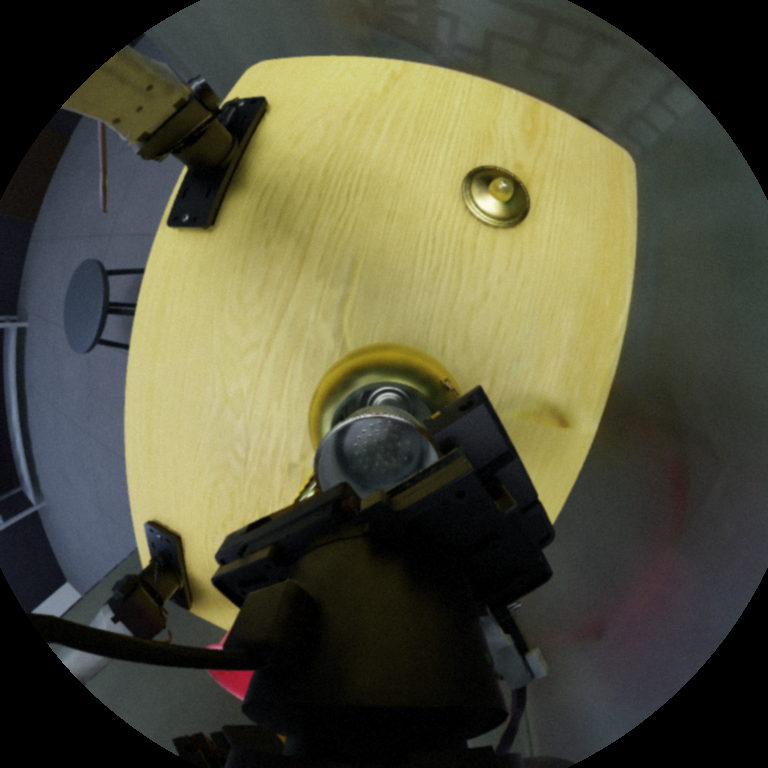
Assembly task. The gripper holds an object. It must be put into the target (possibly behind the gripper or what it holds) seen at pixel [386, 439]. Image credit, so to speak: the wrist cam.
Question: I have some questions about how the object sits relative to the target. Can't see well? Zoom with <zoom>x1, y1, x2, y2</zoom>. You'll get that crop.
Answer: <zoom>260, 310, 490, 540</zoom>
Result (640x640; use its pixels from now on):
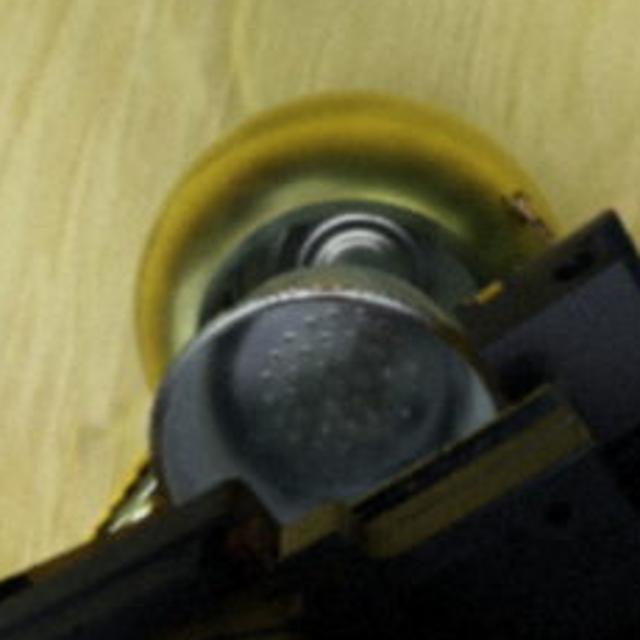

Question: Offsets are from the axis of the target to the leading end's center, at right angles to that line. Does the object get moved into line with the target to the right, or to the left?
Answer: right

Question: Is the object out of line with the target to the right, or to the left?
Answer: left

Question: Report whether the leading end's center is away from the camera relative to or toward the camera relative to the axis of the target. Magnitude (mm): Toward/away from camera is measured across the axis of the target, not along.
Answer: away, 7.2 mm

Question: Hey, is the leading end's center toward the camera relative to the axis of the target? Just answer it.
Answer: no
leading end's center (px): [338, 387]
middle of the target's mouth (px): [352, 359]
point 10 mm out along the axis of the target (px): [351, 372]
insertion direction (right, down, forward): [0.04, -0.14, 0.99]
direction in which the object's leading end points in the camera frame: [0.03, -0.14, 0.99]
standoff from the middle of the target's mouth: 1.7 mm
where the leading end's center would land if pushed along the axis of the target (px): [338, 384]
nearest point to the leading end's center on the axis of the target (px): [352, 361]
